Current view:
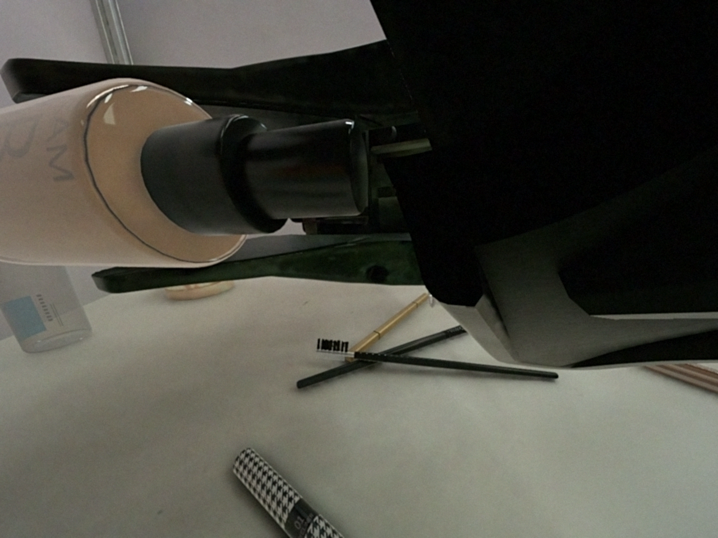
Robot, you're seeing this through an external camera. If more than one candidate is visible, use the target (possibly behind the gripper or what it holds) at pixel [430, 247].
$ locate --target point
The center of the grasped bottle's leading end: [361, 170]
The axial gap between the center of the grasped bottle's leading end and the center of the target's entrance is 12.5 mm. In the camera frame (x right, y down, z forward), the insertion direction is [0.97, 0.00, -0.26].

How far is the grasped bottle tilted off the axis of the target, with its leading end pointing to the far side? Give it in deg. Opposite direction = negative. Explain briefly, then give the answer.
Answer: If it were straight, the grasped bottle would be seen about 103° from end-on
It's seen about 102° from end-on
Its rear end leans 103 - 102 = 1° to the near side, so its leading end points to the far side
So: +1
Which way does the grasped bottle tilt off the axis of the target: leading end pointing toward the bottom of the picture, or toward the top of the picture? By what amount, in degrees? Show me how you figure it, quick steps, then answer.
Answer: Leading end at [361, 170]
50 mm back along its center line: [158, 189]
If it were straight, that would be at [165, 194]
The difference has a component of 4.8 px toward the top of the picture
At about 4.51 px/mm, that's 4.8 / 4.51 = 1.1 mm
Its rear end leans asin(1.1 / 50) = 1° that way, so its leading end points toward the bottom of the picture
So: Down, 1°
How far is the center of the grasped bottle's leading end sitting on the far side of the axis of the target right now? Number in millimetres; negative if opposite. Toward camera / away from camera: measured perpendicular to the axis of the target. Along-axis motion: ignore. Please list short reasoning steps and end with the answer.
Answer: Leading end at [361, 170], target at [430, 247]
Gap along the axis ≈ 12.5 mm
Pushed straight in, it lands at [431, 161]
Its miss has a component of 0.1 px to the near side
Scale that way ≈ 0.36 px/mm
Offset = 0.1 / 0.36 = 0.3 mm
So: -0.3
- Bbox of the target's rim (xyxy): [427, 187, 435, 304]
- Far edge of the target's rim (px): [427, 239]
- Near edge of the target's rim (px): [435, 260]
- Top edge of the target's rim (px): [431, 187]
